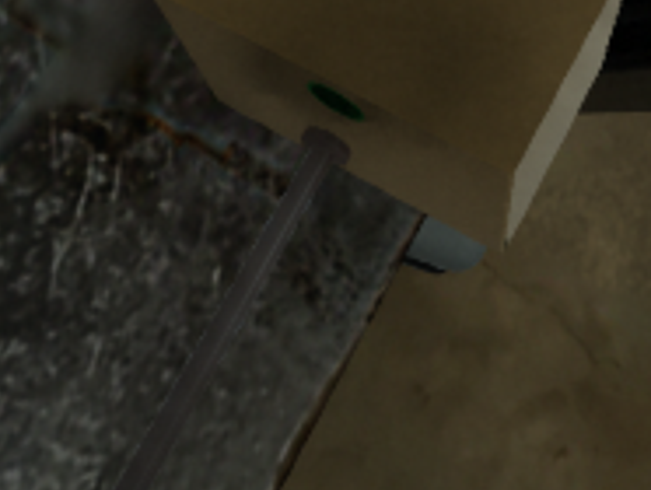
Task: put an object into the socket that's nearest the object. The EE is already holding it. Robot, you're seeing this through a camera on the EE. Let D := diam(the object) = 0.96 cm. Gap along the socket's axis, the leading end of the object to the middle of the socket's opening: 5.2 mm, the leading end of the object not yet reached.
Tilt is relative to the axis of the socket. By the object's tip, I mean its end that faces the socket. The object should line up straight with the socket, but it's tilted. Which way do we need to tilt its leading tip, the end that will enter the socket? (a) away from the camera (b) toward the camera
b

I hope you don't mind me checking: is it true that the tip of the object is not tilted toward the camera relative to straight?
Yes

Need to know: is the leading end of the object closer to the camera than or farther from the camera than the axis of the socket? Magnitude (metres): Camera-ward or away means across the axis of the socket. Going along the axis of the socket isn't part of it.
Unclear from this view: probably between 0.0010 m closer and 0.0090 m farther. A closer look or another angle would help.

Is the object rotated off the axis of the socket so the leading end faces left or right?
Left

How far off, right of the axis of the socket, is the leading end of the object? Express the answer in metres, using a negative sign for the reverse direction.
0.0027

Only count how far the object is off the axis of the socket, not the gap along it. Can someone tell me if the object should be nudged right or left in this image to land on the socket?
It should be nudged left.
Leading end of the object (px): (330, 138)
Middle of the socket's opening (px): (335, 101)
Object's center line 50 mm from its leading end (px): (179, 403)
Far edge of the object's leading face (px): (325, 146)
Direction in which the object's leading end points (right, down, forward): [0.43, -0.76, 0.49]
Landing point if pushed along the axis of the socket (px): (345, 114)
